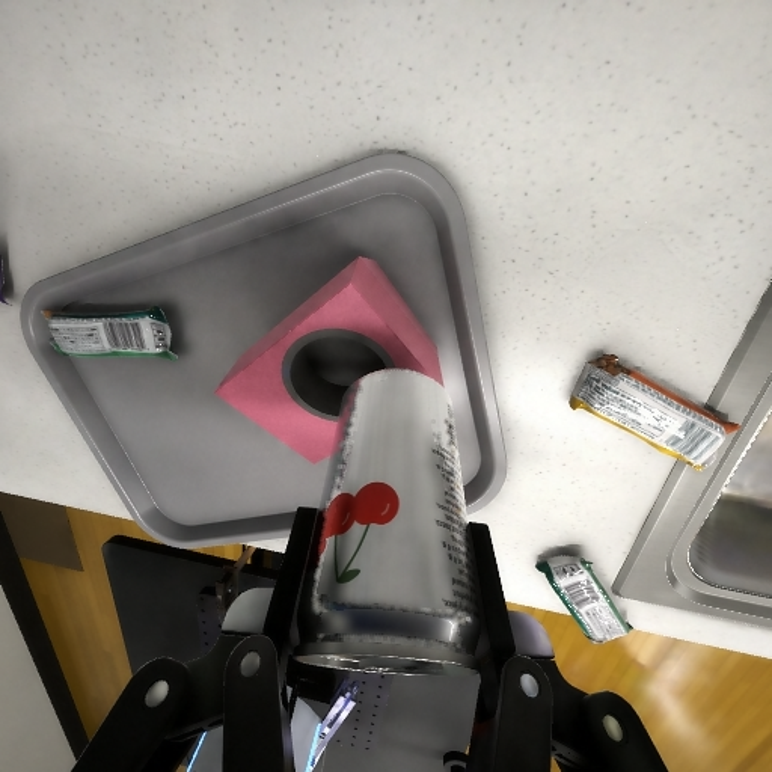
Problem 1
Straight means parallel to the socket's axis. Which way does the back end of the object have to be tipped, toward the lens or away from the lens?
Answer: Toward the lens
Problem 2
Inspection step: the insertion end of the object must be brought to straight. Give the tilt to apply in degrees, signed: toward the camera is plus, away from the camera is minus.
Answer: -7°
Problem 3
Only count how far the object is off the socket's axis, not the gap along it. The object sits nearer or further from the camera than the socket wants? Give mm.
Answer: Nearer, 12.3 mm.
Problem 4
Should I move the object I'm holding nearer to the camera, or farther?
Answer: I should move it farther.
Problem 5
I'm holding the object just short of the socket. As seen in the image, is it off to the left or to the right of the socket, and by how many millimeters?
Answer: To the right, 33.7 mm
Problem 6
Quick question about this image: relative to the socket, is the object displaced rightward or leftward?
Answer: It's displaced rightward.
